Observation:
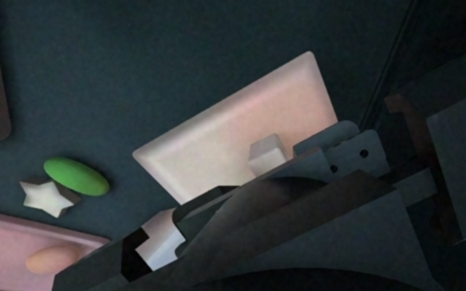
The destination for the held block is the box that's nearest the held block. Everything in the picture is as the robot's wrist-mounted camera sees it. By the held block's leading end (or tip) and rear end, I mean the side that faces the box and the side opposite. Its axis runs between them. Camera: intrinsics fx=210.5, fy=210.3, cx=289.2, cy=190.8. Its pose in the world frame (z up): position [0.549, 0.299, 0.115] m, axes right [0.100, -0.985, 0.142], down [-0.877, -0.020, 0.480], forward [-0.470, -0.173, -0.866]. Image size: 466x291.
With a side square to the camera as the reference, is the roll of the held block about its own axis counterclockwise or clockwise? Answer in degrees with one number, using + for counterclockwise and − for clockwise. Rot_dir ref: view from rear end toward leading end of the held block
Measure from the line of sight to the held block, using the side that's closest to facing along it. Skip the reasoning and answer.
+13
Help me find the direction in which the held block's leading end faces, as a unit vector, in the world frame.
[0.03, 0.01, -1.00]
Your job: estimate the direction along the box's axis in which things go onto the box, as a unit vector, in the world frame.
[0.00, 0.00, -1.00]
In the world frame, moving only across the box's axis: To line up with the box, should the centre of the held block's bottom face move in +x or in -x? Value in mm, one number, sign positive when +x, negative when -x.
-14.8
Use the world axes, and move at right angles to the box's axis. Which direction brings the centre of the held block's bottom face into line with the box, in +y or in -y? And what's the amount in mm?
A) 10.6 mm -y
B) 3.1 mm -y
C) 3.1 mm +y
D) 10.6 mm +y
D
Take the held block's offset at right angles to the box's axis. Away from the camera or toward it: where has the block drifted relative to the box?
Toward it
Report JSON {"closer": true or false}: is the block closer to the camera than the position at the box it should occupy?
{"closer": true}
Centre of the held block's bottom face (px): (283, 174)
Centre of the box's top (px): (269, 187)
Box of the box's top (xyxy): [129, 46, 371, 271]
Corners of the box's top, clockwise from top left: (129, 153), (312, 46), (371, 211), (243, 271)
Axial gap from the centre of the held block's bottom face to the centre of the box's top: 5.6 mm
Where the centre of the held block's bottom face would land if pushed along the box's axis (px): (282, 172)
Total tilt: 2 degrees
